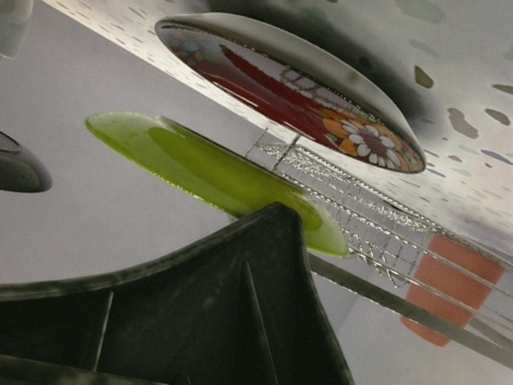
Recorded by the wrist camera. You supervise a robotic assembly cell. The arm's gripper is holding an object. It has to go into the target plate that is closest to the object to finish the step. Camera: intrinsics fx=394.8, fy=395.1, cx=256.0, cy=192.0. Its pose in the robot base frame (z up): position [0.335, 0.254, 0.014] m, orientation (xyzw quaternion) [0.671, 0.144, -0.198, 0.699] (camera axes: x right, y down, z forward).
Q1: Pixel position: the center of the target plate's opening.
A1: (286, 107)
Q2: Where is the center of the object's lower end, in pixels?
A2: (237, 154)
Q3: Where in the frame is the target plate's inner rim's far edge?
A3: (276, 121)
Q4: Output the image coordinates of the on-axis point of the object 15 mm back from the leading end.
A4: (225, 179)
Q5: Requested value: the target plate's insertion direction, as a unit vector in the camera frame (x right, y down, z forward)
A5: [0.47, -0.88, -0.06]
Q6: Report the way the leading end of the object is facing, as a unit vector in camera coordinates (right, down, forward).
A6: [0.46, -0.88, -0.08]
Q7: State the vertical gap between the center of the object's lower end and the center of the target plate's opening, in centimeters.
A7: 3.60 cm
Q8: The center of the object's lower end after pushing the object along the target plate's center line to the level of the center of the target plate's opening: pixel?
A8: (268, 95)
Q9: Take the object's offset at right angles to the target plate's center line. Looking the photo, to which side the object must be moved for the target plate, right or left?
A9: Right
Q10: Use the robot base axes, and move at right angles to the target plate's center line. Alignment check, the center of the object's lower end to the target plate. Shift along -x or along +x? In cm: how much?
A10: +x, 1.09 cm
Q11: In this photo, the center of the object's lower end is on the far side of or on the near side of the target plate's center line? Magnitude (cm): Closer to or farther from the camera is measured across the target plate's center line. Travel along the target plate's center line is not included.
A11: Unclear from this view: probably between 1.80 cm to the near side and 0.40 cm to the near side. A closer look or another angle would help.
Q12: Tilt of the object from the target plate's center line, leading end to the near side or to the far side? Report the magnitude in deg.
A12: Near side, 1°
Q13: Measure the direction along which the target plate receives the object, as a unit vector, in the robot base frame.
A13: [0.00, 0.00, -1.00]
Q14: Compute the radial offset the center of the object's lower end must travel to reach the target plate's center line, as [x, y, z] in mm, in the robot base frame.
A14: [10.9, -9.6, 0.0]
